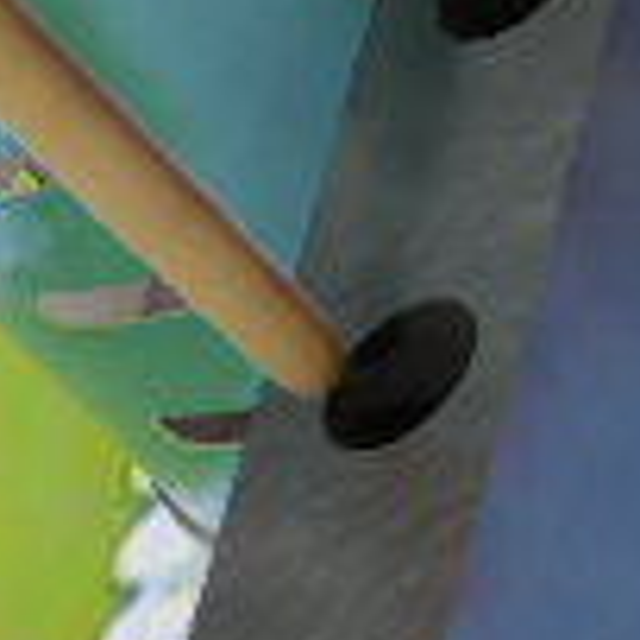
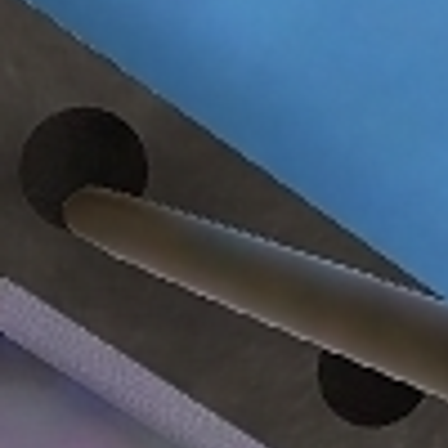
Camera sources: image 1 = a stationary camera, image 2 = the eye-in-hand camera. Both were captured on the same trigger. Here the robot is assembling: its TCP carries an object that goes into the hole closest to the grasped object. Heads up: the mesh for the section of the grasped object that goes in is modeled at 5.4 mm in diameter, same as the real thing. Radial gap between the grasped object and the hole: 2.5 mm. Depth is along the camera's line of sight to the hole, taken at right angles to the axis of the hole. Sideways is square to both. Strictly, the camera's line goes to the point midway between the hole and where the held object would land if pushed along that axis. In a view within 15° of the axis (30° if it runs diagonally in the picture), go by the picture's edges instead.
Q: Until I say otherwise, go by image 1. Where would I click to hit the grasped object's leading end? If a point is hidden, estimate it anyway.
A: (330, 379)
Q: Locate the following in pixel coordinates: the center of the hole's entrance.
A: (399, 374)
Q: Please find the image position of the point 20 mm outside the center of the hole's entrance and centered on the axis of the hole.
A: (182, 145)
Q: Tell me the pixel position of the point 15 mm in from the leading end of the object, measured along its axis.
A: (158, 207)
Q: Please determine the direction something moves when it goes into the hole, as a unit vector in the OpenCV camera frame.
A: [0.64, 0.59, 0.49]
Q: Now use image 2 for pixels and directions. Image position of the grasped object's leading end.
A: (82, 209)
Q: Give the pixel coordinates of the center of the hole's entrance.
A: (84, 170)
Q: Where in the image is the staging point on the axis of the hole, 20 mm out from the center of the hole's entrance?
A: (174, 190)
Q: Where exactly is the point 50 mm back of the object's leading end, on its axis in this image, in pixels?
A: (296, 289)
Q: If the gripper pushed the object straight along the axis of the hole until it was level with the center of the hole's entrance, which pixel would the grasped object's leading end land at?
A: (73, 207)
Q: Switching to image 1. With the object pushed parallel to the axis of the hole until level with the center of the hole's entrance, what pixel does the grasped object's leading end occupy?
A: (352, 403)
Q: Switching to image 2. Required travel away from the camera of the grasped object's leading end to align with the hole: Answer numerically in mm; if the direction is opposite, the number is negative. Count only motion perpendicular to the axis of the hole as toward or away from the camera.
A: 0.1
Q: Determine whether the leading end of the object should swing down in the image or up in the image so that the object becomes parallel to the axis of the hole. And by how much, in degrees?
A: Down, 2°
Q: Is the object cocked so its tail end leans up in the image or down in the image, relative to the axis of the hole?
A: Down
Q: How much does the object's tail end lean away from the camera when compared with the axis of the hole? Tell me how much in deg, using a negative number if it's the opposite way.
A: -2
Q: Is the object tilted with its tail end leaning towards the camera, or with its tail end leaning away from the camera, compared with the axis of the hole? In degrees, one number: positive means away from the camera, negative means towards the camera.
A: -2
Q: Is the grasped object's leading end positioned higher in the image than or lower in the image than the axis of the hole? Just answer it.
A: Lower
